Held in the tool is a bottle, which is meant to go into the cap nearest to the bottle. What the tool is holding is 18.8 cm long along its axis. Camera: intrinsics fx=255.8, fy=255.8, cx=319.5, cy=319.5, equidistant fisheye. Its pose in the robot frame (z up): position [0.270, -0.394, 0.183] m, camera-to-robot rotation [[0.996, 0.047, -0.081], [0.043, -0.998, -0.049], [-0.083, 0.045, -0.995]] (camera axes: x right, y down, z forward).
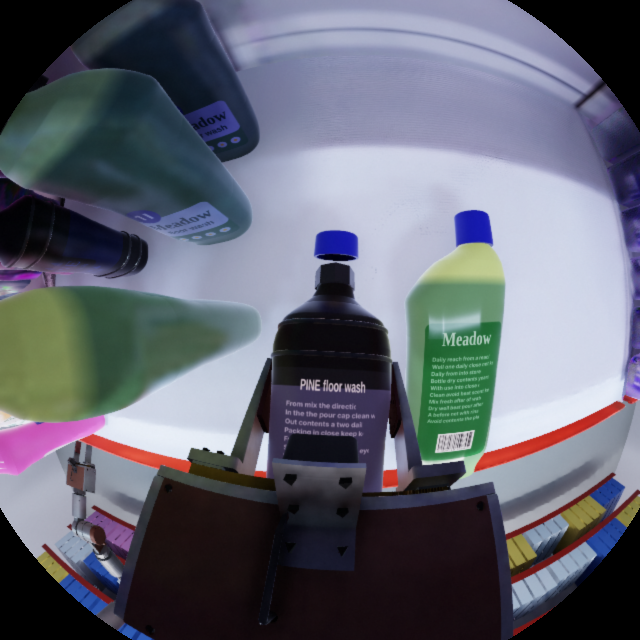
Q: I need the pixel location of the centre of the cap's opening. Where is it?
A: x=336, y=257

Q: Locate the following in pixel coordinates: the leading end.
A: x=335, y=272

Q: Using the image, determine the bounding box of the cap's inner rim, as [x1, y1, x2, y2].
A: [316, 254, 355, 260]

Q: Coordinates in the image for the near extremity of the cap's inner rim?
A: x=336, y=254

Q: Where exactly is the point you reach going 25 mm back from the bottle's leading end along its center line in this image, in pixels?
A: x=333, y=305

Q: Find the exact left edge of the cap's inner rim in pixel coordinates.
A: x=316, y=257

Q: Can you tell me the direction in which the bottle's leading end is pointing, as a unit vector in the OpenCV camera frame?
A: [0.06, -0.95, 0.32]

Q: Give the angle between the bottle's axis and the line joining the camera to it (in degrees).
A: 61

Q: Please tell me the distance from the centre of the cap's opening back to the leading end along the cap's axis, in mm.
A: 11.3

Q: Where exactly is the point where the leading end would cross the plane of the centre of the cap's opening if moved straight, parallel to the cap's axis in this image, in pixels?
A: x=335, y=256

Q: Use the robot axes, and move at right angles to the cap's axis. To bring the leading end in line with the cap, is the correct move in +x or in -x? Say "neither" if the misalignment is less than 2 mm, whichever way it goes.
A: neither

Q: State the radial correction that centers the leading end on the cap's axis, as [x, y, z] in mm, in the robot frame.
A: [0.2, 0.1, -5.2]

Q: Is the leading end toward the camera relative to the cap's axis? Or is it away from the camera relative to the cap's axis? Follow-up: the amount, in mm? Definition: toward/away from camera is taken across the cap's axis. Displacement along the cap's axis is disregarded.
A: Can't tell exactly from this view: somewhere between 12.0 mm toward and 7.0 mm away. I'd look again from closer, or from another side.

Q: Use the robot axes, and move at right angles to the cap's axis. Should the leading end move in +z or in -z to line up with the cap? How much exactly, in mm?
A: Unclear from this view: probably between 11.0 mm -z and 7.0 mm +z. I'd look again from closer, or from another side.

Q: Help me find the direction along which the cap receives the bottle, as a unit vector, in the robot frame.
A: [0.00, 1.00, 0.03]

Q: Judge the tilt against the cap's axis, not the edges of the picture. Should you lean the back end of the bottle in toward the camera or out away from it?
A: away
